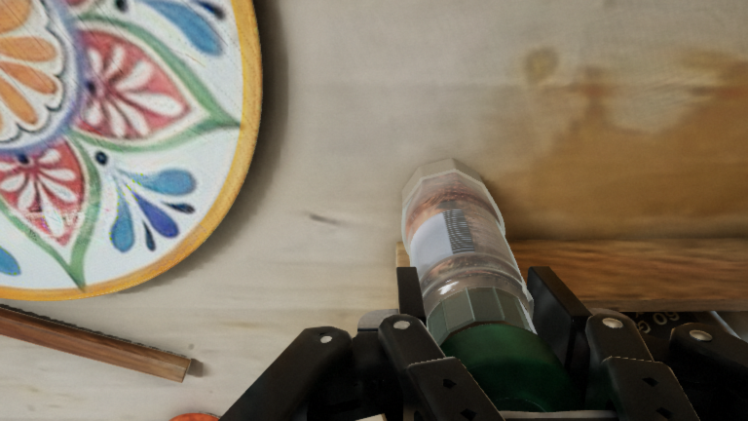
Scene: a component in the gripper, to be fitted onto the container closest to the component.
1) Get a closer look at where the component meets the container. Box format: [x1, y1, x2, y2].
[340, 211, 550, 421]
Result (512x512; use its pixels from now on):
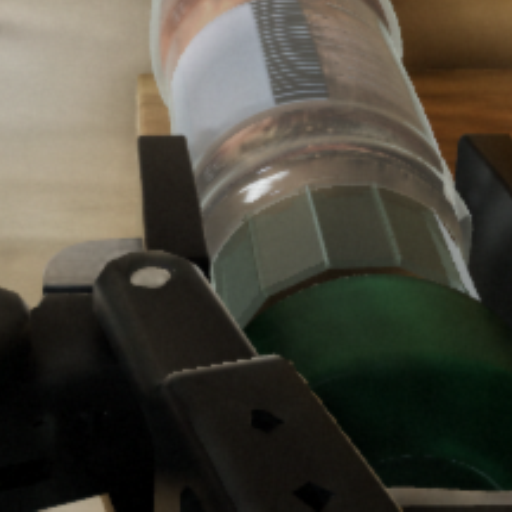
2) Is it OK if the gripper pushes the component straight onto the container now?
No. Swing the component's back end 9 degrees farther from the camera, pivoting on its leading end. Shift the component 2 mm farther from the camera. Then push it straight on.
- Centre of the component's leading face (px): (368, 417)
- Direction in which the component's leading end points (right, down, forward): [0.02, -0.33, 0.94]
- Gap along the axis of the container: 10 mm
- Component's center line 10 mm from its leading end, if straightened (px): (387, 489)
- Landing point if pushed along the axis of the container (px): (351, 351)
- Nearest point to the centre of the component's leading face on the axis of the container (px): (372, 427)
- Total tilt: 9 degrees
